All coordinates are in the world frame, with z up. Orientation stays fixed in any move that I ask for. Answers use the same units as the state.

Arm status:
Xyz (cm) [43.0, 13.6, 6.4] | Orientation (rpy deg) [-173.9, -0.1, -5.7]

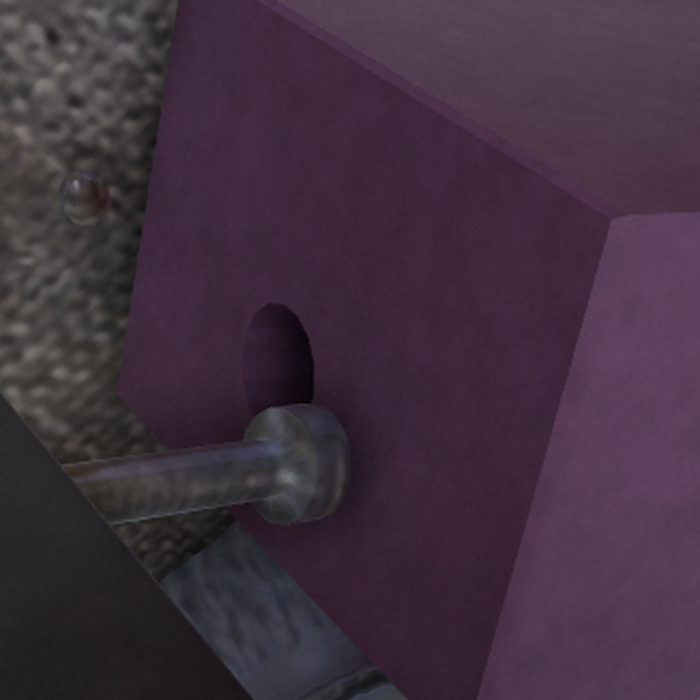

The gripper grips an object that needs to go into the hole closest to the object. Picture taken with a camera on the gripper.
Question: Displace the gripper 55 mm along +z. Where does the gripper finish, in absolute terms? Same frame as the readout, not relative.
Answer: [43.0, 13.6, 11.9]
